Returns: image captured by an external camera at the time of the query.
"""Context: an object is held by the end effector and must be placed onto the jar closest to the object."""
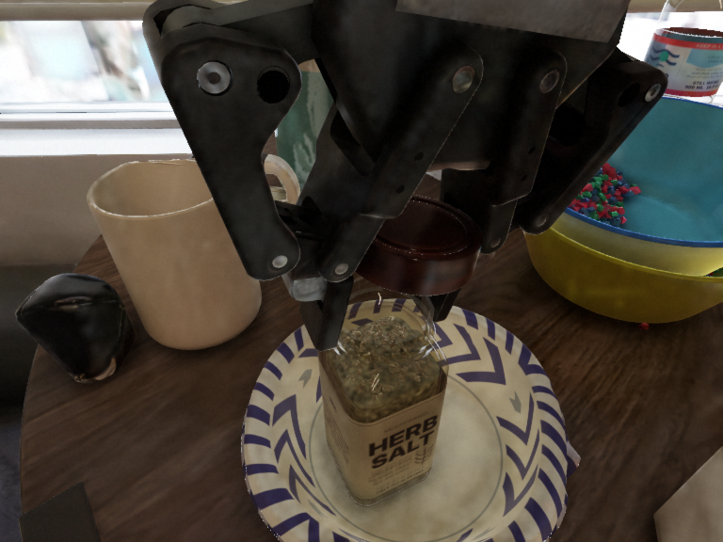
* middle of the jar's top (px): (382, 306)
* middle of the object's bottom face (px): (407, 255)
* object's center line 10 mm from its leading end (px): (413, 228)
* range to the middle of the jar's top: 16.0 cm
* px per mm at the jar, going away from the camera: 1.9
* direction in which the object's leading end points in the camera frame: [-0.12, 0.82, 0.56]
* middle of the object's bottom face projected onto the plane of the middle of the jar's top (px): (403, 309)
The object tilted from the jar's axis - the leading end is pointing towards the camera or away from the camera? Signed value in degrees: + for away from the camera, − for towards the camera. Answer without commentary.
-5.3
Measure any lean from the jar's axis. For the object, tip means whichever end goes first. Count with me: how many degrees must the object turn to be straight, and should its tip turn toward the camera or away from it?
5.3 degrees, away from the camera.
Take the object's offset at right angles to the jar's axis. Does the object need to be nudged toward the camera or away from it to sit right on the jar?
Away from it
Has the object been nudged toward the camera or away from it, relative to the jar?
Toward it
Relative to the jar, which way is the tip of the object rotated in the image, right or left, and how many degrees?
Left, 6.7 degrees
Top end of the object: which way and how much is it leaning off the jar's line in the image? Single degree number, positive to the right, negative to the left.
6.7°
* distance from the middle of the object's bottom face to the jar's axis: 7.6 mm
